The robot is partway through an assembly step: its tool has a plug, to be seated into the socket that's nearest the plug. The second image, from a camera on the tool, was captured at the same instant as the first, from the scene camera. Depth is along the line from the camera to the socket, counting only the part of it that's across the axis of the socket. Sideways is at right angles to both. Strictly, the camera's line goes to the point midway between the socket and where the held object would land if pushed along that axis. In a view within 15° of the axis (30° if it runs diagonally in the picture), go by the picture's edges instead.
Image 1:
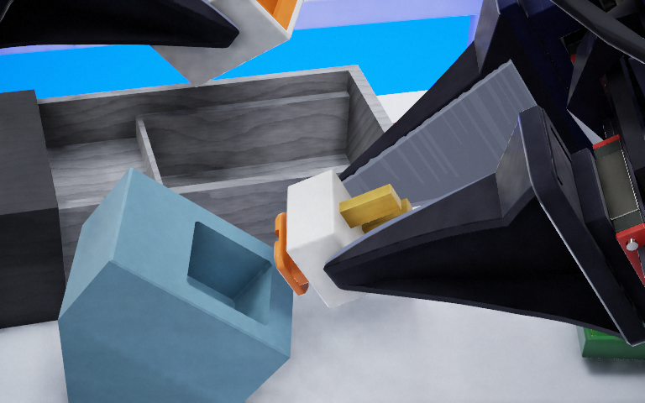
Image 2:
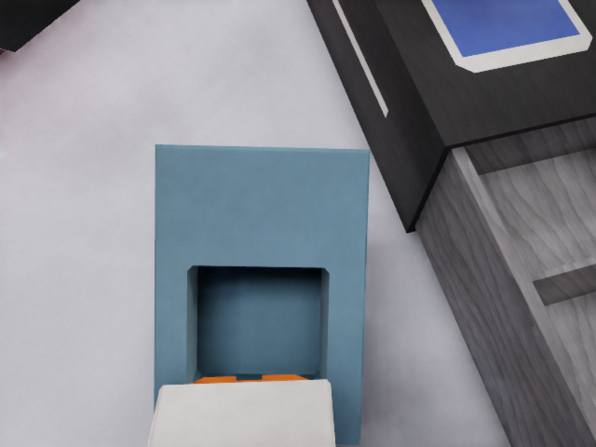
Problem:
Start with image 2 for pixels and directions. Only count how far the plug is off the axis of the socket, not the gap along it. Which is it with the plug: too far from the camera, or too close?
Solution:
Too far from the camera, 8.5 mm.
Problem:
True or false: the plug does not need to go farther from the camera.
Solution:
True
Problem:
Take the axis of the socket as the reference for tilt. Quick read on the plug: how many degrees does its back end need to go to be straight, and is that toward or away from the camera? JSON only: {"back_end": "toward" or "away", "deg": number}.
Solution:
{"back_end": "toward", "deg": 26}
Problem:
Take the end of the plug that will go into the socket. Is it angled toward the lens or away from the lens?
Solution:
Toward the lens
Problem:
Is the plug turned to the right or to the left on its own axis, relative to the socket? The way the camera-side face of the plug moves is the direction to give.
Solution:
Left
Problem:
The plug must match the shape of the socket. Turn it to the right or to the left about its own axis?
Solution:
Right
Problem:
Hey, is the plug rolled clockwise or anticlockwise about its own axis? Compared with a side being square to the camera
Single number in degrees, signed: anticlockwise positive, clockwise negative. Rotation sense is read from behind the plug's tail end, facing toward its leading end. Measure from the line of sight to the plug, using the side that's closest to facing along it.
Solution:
6
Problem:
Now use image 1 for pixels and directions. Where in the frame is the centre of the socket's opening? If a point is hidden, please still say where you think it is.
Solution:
[231, 272]
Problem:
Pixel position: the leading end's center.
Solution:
[287, 255]
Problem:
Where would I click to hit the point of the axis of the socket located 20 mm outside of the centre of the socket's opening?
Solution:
[272, 229]
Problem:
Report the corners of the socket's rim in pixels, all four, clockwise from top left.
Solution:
[195, 219], [272, 263], [268, 327], [186, 283]
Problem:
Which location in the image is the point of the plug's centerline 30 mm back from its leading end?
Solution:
[385, 218]
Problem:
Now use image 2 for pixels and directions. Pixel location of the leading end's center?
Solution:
[252, 407]
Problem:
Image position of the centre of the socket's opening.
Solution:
[257, 336]
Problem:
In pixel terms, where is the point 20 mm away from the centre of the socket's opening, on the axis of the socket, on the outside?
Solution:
[255, 367]
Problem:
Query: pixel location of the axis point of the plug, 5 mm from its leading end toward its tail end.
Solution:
[251, 430]
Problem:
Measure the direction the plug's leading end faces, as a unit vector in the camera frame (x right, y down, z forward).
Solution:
[-0.02, -0.52, 0.86]
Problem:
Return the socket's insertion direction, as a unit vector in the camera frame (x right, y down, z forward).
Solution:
[-0.04, -0.09, 1.00]
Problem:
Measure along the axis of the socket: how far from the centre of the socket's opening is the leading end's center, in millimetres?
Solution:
15.1 mm
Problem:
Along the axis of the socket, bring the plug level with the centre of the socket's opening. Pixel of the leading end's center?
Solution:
[254, 379]
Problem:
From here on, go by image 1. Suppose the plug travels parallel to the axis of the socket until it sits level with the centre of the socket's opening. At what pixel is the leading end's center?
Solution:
[255, 287]
